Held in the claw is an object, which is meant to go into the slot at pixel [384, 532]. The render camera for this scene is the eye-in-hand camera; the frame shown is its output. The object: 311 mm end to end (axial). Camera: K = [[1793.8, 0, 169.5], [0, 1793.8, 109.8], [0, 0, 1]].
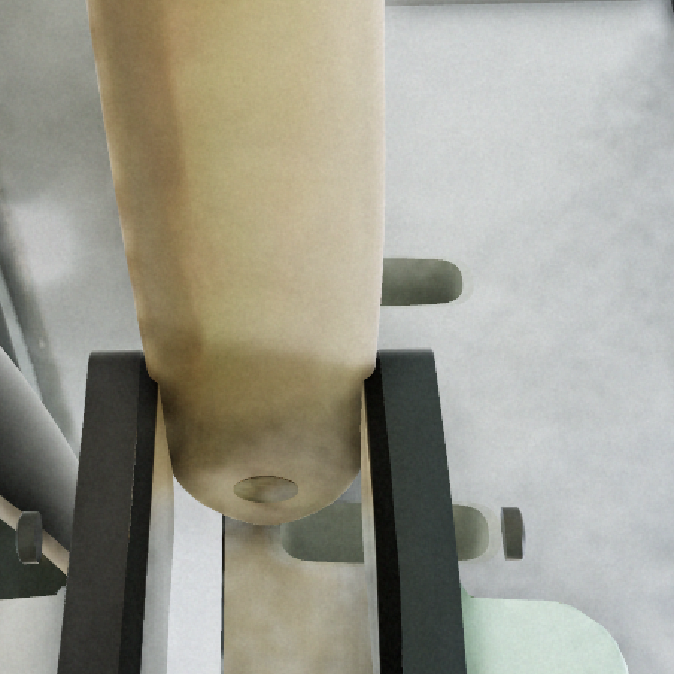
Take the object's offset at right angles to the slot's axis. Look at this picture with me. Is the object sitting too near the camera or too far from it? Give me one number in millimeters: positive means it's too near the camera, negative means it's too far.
-1.5 mm
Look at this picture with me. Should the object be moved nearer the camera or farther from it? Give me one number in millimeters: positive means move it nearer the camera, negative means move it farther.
+1.5 mm
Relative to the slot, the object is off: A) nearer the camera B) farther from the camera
B
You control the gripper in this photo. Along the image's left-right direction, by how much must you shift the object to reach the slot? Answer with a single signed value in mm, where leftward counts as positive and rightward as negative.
-11.9 mm
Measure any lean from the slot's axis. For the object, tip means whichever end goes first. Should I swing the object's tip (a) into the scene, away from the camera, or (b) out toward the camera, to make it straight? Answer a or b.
b
